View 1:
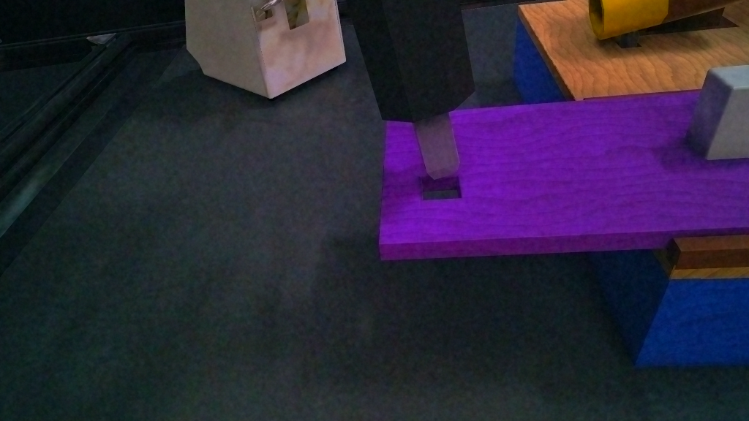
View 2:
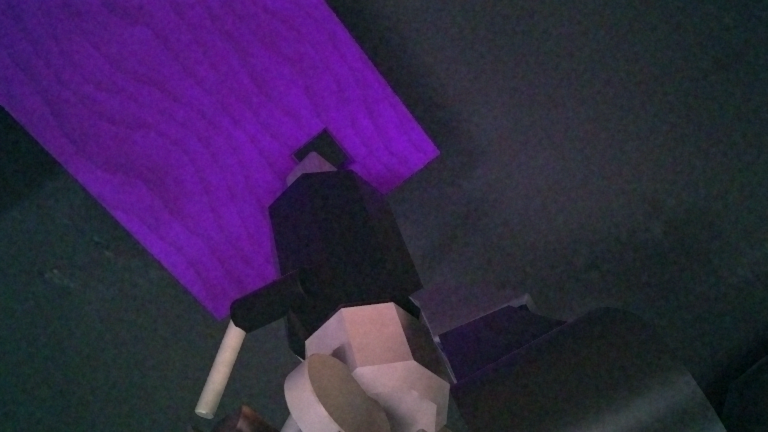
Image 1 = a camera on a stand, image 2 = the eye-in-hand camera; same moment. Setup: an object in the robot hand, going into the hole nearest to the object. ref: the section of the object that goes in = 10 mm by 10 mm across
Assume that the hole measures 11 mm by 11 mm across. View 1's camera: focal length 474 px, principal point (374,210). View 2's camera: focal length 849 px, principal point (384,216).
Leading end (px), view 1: (442,171)
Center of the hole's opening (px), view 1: (440,186)
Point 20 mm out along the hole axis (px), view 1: (438,129)
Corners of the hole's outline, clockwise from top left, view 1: (420,176), (458,174), (461,196), (421,199)
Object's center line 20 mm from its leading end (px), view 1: (428,112)
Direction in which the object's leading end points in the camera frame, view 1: [0.28, 0.79, 0.54]
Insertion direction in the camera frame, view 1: [0.11, 0.77, 0.63]
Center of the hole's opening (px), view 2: (321,160)
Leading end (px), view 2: (312,168)
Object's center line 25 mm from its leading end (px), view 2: (328,223)
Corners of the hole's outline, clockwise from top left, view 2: (288,157), (326,128), (354,163), (317,191)
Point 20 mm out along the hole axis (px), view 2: (330,187)
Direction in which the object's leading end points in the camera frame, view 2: [-0.21, -0.53, 0.82]
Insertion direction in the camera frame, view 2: [-0.17, -0.38, 0.91]
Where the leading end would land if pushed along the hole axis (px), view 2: (310,164)
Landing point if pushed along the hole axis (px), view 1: (443,180)
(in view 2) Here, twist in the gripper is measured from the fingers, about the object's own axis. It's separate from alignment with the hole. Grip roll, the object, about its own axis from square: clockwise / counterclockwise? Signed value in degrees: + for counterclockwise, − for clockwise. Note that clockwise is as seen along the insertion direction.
14
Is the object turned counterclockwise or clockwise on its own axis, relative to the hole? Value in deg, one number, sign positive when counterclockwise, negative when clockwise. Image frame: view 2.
9
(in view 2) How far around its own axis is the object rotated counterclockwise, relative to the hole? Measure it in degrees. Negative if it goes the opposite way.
9
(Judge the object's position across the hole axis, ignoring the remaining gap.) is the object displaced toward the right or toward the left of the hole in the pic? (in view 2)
toward the left
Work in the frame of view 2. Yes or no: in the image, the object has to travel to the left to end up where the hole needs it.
No
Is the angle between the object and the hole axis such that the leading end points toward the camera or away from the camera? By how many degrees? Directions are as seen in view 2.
11° toward
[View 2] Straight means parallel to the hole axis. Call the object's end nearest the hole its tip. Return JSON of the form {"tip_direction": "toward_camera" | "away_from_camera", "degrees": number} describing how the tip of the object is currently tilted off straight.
{"tip_direction": "toward_camera", "degrees": 11}
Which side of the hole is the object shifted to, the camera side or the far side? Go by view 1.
The far side, 3 mm.
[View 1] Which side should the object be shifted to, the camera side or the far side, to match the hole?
The camera side, 3 mm.
